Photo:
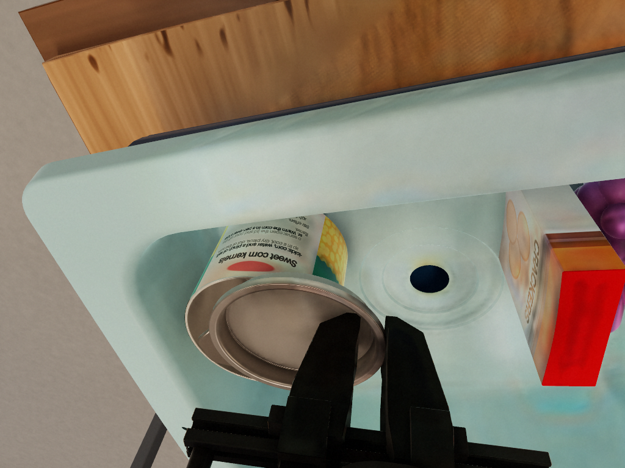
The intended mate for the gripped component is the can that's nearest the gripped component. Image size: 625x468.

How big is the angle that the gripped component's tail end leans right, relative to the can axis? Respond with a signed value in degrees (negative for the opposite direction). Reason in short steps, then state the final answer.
Leading end at (299, 324)
10 mm back along its center line: (295, 347)
If it were straight, that would be at (295, 345)
The difference has a component of 1.0 px right
At about 2.9 px/mm, that's 1.0 / 2.9 = 0.3 mm
Its tail end leans asin(0.3 / 10) = 2° that way, so its leading end points left
Answer: 2
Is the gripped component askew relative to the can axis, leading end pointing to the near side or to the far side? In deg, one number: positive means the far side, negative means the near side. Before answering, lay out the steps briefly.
Leading end at (299, 324)
10 mm back along its center line: (295, 347)
If it were straight, that would be at (295, 345)
The difference has a component of 1.5 px to the far side
At about 1.9 px/mm, that's 1.5 / 1.9 = 0.8 mm
Its tail end leans asin(0.8 / 10) = 5° that way, so its leading end points to the near side
Answer: -5
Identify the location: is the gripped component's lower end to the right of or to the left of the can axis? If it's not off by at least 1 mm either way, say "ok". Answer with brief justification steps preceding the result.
Leading end at (299, 324), can at (259, 334)
Gap along the axis ≈ 4.8 mm
Pushed straight in, it lands at (302, 314)
Its miss has a component of 36.2 px right
Scale that way ≈ 2.64 px/mm
Offset = 36.2 / 2.64 = 13.7 mm
Answer: Right
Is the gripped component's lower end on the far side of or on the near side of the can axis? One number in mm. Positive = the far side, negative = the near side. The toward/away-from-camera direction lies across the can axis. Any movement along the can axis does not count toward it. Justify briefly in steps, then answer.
Leading end at (299, 324), can at (259, 334)
Gap along the axis ≈ 4.8 mm
Pushed straight in, it lands at (302, 314)
Its miss has a component of 30.4 px to the near side
Scale that way ≈ 1.78 px/mm
Offset = 30.4 / 1.78 = 17.1 mm
Answer: -17.1
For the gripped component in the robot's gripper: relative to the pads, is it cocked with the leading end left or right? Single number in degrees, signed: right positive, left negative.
0
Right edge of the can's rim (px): (330, 354)
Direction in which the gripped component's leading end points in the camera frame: [0.13, -0.65, 0.75]
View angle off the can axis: 50°
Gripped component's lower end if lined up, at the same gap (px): (256, 344)
